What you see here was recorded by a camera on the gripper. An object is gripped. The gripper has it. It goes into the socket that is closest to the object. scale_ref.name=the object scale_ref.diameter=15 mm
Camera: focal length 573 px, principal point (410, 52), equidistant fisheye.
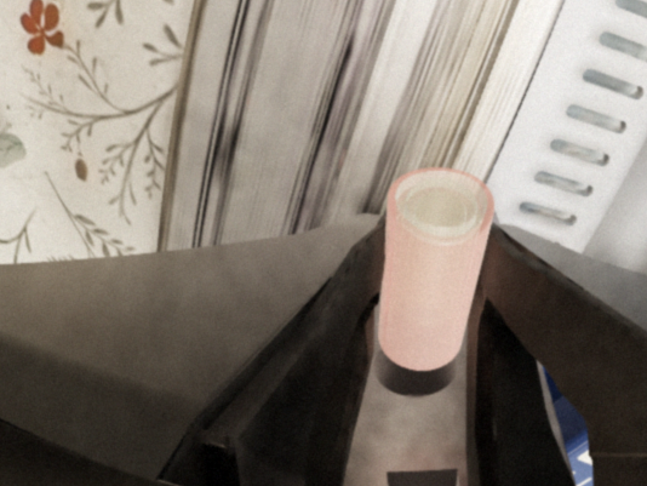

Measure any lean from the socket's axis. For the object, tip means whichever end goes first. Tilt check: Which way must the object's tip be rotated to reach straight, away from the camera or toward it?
The tip must be rotated 13° toward the camera.
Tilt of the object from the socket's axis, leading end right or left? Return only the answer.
Left
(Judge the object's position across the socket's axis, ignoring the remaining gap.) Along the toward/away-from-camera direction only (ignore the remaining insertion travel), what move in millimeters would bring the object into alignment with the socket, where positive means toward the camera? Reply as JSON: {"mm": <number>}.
{"mm": -6.5}
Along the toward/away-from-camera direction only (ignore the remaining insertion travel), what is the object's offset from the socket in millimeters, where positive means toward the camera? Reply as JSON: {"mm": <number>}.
{"mm": 6.5}
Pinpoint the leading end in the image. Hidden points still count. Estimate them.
(420, 335)
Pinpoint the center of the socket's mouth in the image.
(415, 364)
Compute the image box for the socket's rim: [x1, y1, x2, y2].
[373, 336, 457, 396]
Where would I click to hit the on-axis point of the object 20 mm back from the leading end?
(431, 268)
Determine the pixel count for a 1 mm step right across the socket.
4.9
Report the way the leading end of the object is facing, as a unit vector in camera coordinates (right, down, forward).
[-0.07, 0.86, 0.50]
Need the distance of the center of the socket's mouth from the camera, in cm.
12.2 cm
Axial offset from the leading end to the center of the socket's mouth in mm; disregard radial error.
15.8 mm
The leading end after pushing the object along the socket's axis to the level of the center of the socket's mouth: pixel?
(420, 388)
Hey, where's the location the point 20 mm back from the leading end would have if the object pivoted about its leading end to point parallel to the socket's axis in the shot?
(419, 249)
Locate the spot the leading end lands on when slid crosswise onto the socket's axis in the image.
(414, 311)
